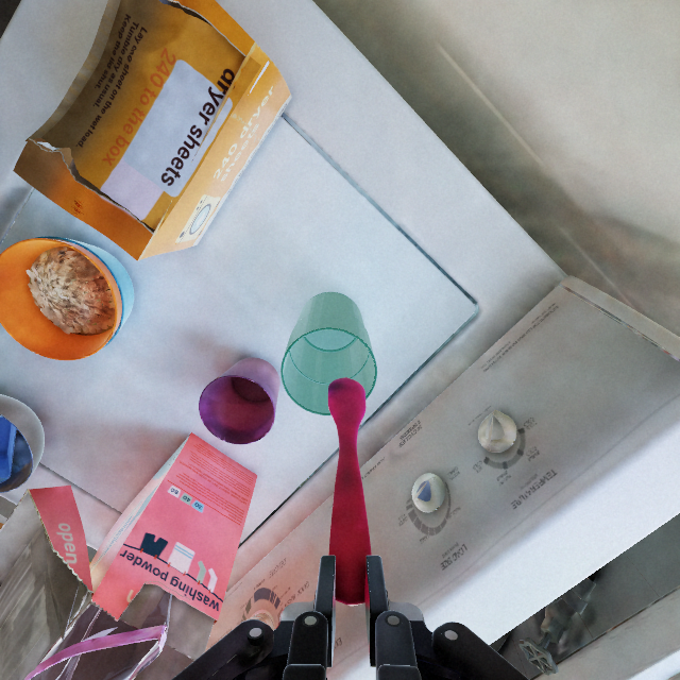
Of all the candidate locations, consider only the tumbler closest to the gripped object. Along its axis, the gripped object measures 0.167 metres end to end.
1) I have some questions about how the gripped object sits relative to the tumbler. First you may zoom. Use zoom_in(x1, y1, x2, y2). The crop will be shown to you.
zoom_in(230, 280, 440, 490)
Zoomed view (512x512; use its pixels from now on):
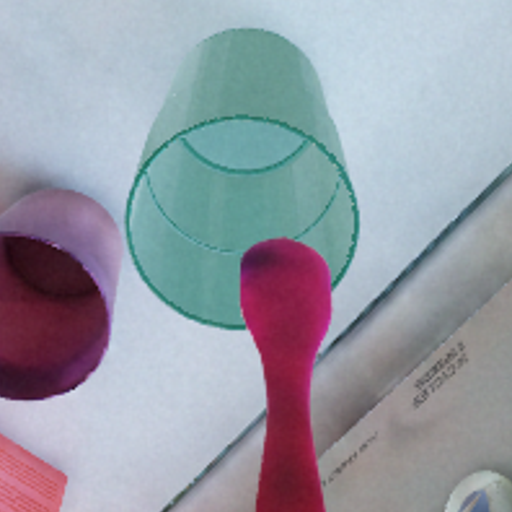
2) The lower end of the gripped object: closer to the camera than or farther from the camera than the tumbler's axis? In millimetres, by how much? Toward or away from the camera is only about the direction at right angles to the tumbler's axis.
0 mm
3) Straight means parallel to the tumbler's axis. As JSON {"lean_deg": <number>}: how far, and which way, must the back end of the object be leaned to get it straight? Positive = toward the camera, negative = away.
{"lean_deg": 8}
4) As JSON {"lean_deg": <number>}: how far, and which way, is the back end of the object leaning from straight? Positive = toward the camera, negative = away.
{"lean_deg": -8}
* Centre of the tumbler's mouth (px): (242, 227)
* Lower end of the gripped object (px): (284, 240)
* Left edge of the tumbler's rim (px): (130, 229)
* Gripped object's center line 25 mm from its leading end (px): (286, 288)
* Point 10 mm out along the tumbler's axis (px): (241, 241)
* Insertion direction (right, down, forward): [-0.01, -0.34, 0.94]
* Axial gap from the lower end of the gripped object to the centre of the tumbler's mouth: 11 mm
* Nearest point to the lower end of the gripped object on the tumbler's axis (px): (241, 242)
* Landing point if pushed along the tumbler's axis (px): (283, 226)
